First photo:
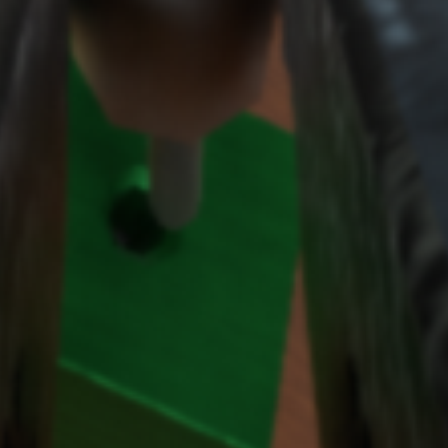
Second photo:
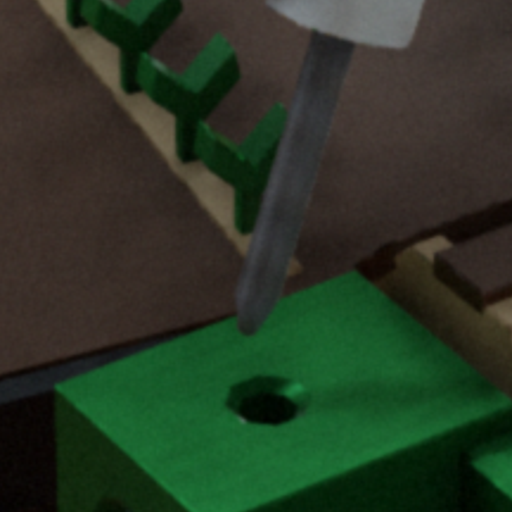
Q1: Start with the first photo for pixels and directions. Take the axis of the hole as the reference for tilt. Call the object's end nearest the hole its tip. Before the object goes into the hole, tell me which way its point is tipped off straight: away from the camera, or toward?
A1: Away

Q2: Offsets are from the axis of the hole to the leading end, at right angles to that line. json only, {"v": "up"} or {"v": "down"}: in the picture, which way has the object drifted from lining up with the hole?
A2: {"v": "down"}

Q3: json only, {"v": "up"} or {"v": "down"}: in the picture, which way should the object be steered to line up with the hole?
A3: {"v": "up"}

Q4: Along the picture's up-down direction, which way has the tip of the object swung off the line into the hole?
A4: Downward

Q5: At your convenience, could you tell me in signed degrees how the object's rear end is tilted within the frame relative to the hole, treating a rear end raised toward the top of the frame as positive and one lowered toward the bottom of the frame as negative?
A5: +16°

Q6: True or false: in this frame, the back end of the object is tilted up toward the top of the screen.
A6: True

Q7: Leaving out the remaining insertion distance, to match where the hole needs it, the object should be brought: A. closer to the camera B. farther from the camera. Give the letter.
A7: B

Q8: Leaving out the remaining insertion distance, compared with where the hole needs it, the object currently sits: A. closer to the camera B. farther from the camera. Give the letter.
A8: A

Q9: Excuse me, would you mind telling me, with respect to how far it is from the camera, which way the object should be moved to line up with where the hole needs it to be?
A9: Farther from the camera
